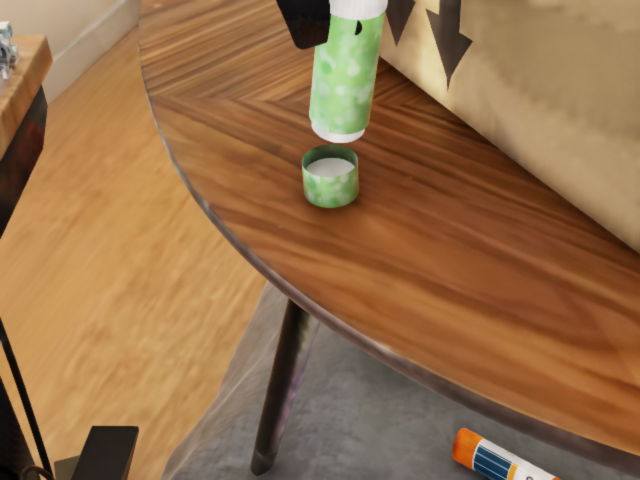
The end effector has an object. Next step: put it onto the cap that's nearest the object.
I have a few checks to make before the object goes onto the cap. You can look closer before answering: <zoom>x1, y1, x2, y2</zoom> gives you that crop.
<zoom>180, 0, 560, 380</zoom>
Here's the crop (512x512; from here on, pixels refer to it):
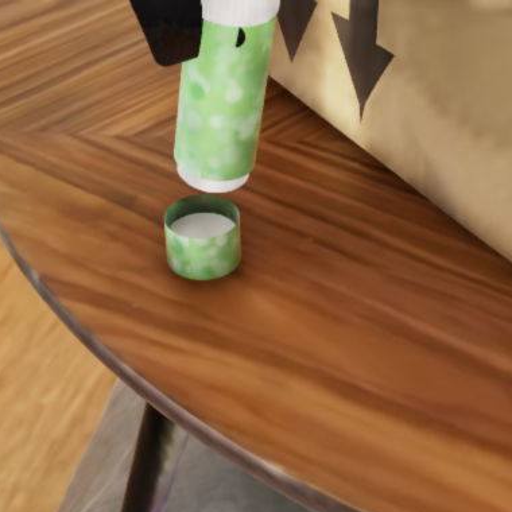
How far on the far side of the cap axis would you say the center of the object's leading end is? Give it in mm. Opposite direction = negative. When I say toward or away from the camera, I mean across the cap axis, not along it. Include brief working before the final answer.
Lower end at (212, 174), cap at (203, 231)
Gap along the axis ≈ 22.2 mm
Pushed straight on, it lands at (216, 251)
Its miss has a component of 20.2 px towards the camera
Scale that way ≈ 2.55 px/mm
Offset = 20.2 / 2.55 = 7.9 mm
=> -7.9
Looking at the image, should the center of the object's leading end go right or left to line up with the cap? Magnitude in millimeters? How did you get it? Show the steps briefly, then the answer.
Lower end at (212, 174), cap at (203, 231)
Gap along the axis ≈ 22.2 mm
Pushed straight on, it lands at (216, 251)
Its miss has a component of 12.2 px right
Scale that way ≈ 4.16 px/mm
Offset = 12.2 / 4.16 = 2.9 mm
=> 2.9 mm left
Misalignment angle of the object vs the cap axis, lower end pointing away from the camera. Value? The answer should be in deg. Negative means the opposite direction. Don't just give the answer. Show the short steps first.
If it were straight, the object would be seen about 55° from end-on
It's seen about 54° from end-on
Its tail end leans 55 - 54 = 1° towards the camera, so its lower end points away from the camera
=> 1
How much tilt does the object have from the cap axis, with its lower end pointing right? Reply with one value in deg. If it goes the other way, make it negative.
-7
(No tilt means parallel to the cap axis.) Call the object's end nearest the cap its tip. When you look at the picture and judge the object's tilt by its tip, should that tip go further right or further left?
The tip should go further right.
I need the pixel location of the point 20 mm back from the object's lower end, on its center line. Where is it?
(220, 98)
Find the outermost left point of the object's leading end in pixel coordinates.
(176, 172)
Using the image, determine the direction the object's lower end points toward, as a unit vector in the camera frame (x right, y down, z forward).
[-0.08, 0.73, 0.68]
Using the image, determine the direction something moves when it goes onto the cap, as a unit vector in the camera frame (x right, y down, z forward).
[0.05, 0.75, 0.66]
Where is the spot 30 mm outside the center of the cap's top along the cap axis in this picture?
(197, 126)
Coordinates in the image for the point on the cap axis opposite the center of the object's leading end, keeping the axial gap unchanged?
(198, 155)
